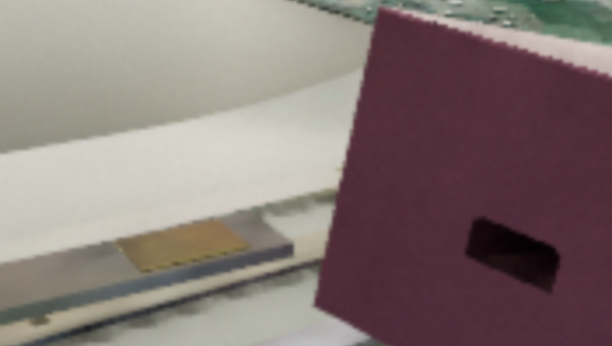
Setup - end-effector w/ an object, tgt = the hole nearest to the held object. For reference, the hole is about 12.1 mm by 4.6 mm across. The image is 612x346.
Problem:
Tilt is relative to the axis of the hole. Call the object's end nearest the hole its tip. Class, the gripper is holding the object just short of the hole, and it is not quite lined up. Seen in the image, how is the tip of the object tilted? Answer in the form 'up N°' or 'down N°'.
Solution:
up 11°
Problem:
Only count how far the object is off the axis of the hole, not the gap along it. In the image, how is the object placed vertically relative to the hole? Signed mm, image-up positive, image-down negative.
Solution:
+2.5 mm
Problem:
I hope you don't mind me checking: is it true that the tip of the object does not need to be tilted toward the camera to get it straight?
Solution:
Yes
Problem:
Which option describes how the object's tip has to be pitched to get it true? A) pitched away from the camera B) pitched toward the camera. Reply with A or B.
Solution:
A
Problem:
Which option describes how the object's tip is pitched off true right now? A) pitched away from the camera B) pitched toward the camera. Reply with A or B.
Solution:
B
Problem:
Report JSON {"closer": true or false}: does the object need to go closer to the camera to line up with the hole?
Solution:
{"closer": true}
